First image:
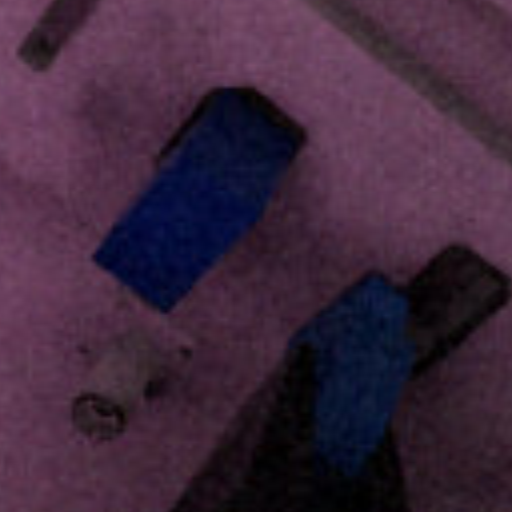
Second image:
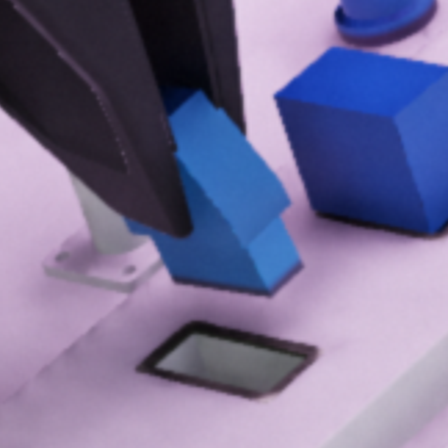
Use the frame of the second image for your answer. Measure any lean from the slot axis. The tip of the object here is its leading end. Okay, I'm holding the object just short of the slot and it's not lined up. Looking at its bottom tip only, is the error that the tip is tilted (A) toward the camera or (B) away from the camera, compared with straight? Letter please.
A
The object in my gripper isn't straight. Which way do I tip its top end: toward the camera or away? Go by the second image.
Toward the camera.
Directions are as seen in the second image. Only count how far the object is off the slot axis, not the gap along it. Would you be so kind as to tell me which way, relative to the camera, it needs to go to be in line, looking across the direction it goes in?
Toward the camera
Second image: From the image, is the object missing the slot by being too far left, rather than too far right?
No
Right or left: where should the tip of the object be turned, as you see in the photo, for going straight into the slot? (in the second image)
left
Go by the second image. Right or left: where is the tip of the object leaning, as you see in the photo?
right
